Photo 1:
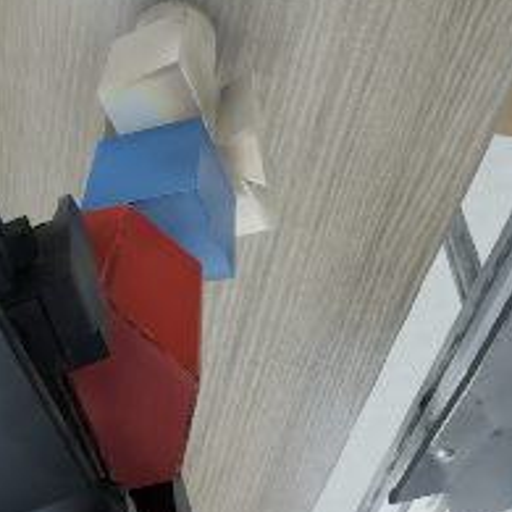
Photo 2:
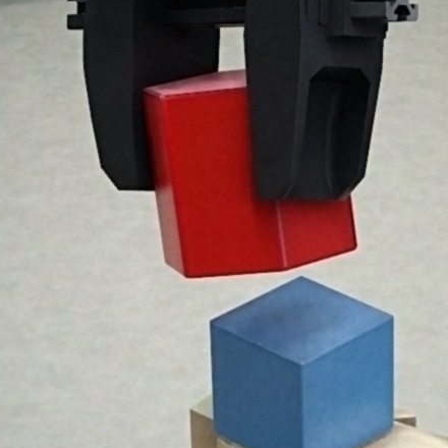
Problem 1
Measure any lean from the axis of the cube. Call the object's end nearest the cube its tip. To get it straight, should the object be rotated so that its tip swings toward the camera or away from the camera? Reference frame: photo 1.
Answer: Toward the camera
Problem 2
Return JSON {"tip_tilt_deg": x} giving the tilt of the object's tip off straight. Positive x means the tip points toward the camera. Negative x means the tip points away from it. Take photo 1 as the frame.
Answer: {"tip_tilt_deg": -18}
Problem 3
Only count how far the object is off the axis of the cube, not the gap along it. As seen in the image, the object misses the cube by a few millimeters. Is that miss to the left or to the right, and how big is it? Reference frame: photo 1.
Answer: To the left, 9.2 mm
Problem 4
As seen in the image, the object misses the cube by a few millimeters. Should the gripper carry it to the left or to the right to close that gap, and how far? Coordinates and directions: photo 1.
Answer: To the right, 9.2 mm
